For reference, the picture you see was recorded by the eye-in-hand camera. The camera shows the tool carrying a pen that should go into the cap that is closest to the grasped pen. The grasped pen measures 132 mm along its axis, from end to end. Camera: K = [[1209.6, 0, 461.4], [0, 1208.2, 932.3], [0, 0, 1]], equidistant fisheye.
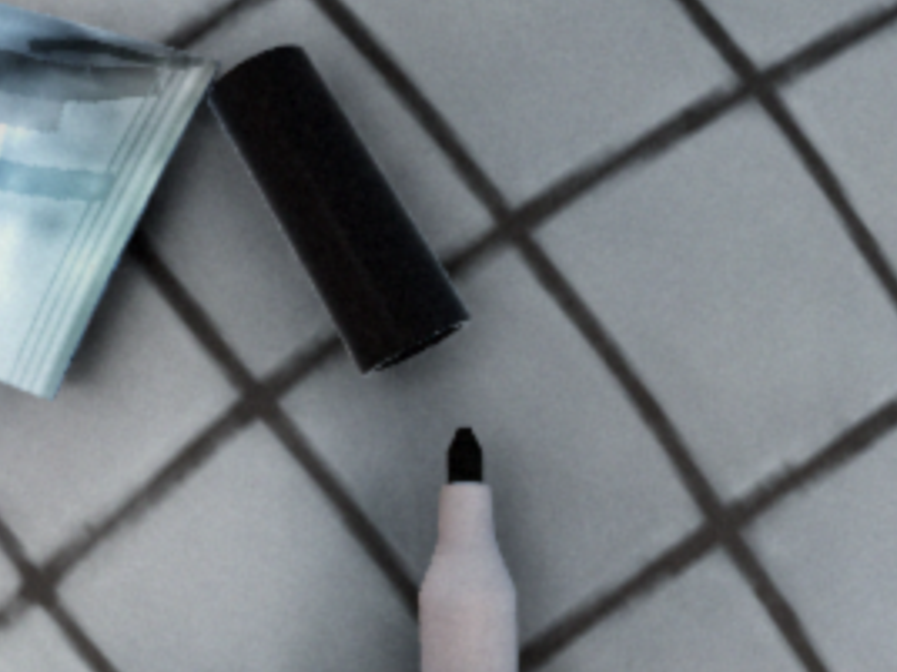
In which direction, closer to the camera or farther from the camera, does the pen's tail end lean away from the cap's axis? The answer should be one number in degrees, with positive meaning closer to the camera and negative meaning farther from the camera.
9
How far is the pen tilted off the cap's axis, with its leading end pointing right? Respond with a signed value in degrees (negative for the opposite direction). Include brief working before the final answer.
Leading end at [464, 427]
20 mm back along its center line: [467, 591]
If it were straight, that would be at [542, 571]
The difference has a component of 74.1 px left
At about 8.25 px/mm, that's 74.1 / 8.25 = 9.0 mm
Its tail end leans asin(9.0 / 20) = 27° that way, so its leading end points right
Final answer: 27
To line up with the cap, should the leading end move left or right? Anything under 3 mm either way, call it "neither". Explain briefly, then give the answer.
Leading end at [464, 427], cap at [418, 348]
Gap along the axis ≈ 11.2 mm
Pushed straight in, it lands at [419, 347]
Its miss has a component of 1.3 px right
Scale that way ≈ 8.38 px/mm
Offset = 1.3 / 8.38 = 0.2 mm
Final answer: neither
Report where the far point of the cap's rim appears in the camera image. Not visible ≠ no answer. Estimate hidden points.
[420, 352]
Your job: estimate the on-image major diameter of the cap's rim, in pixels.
99 px
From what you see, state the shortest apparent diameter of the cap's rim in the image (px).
9 px
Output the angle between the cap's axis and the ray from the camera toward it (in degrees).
85 deg
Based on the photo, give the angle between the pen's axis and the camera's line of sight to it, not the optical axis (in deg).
82 deg
